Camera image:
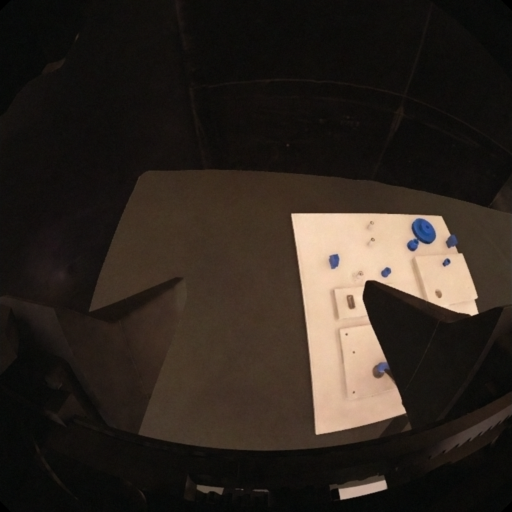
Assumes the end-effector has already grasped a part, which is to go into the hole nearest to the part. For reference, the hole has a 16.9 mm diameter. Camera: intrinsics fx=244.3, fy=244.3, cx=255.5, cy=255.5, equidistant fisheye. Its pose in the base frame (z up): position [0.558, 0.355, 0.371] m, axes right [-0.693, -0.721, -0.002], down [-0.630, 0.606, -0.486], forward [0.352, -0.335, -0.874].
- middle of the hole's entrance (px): (378, 371)
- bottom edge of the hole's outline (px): (378, 377)
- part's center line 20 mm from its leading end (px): (387, 366)
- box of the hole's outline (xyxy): [373, 366, 383, 376]
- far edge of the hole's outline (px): (383, 370)
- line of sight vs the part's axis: 25°
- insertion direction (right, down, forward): [0.00, 0.49, 0.87]
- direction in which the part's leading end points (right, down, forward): [0.07, 0.42, 0.90]
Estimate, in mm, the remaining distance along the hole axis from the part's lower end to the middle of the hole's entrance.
Can't tell exactly at this size: probably 0 to 21 mm. A closer look would settle it.
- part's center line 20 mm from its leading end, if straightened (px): (387, 365)
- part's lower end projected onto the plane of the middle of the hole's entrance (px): (380, 367)
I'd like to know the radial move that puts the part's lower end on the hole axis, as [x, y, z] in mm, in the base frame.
[-2.1, 7.0, 0.0]
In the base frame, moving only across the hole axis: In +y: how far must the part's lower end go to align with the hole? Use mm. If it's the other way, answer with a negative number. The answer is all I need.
7
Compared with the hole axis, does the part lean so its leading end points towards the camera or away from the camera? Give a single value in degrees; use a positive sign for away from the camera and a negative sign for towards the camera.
4
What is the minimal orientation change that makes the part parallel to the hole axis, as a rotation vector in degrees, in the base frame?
[5, 0, 0]
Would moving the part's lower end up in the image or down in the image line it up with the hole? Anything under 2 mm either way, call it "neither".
down
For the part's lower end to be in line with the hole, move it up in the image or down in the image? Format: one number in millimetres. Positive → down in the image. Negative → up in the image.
6
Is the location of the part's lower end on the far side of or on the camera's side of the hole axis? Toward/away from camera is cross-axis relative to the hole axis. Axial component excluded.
far side
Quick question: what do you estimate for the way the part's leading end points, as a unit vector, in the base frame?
[0.01, -0.09, -1.00]
